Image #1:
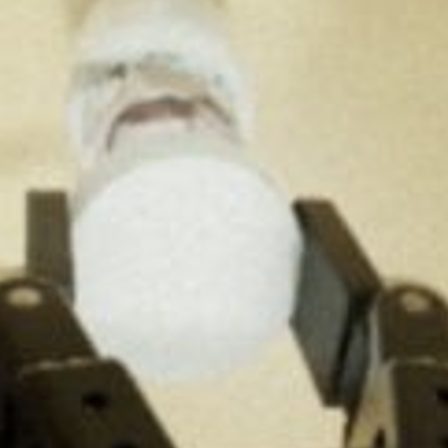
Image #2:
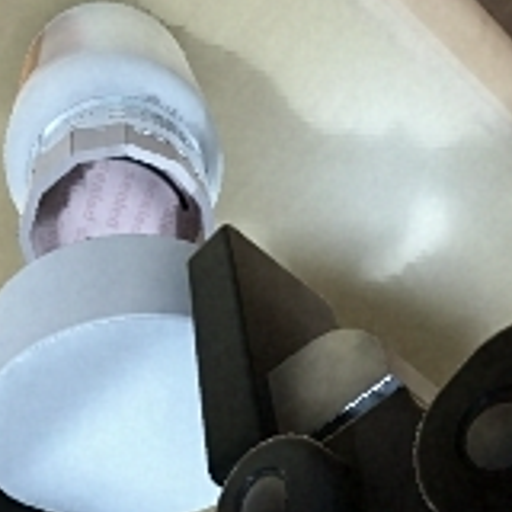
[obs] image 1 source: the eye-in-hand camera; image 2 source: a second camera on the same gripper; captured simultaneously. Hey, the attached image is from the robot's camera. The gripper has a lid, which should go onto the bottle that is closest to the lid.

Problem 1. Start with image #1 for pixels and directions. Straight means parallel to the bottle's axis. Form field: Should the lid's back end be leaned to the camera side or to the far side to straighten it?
The back end should be leaned 5° to the far side.

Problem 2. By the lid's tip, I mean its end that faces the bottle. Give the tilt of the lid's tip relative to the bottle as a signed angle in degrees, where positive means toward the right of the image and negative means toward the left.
-6°

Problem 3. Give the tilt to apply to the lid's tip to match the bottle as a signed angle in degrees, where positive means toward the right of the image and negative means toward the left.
+6°

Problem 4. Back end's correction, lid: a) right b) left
b
